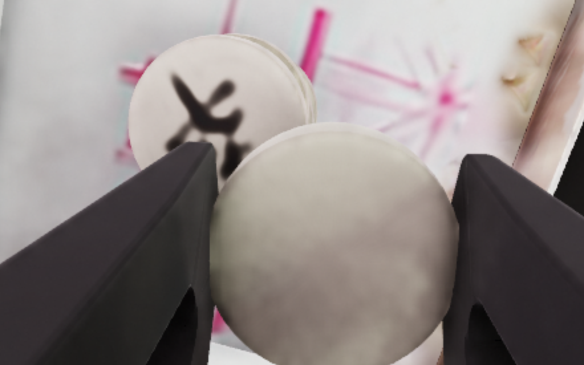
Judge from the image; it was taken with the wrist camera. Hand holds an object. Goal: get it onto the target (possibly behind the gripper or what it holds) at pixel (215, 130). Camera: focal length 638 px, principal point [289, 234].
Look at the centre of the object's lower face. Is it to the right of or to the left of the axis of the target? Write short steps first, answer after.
Leading end at [330, 235], target at [215, 130]
Gap along the axis ≈ 21.6 mm
Pushed straight on, it lands at [328, 193]
Its miss has a component of 112.4 px right
Scale that way ≈ 6.78 px/mm
Offset = 112.4 / 6.78 = 16.6 mm
Answer: right
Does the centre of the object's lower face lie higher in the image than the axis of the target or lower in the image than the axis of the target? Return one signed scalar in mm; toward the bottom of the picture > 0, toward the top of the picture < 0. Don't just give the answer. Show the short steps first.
Leading end at [330, 235], target at [215, 130]
Gap along the axis ≈ 21.6 mm
Pushed straight on, it lands at [328, 193]
Its miss has a component of 62.3 px toward the bottom of the picture
Scale that way ≈ 6.73 px/mm
Offset = 62.3 / 6.73 = 9.3 mm
Answer: 9.3
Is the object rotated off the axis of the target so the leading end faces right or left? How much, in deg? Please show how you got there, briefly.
Leading end at [330, 235]
10 mm back along its center line: [331, 261]
If it were straight, that would be at [332, 263]
The difference has a component of 0.7 px left
At about 9.89 px/mm, that's 0.7 / 9.89 = 0.1 mm
Its back end leans asin(0.1 / 10) = 1° that way, so its leading end points right
Answer: 1° right
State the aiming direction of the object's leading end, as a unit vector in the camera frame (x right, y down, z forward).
[0.06, -0.27, 0.96]
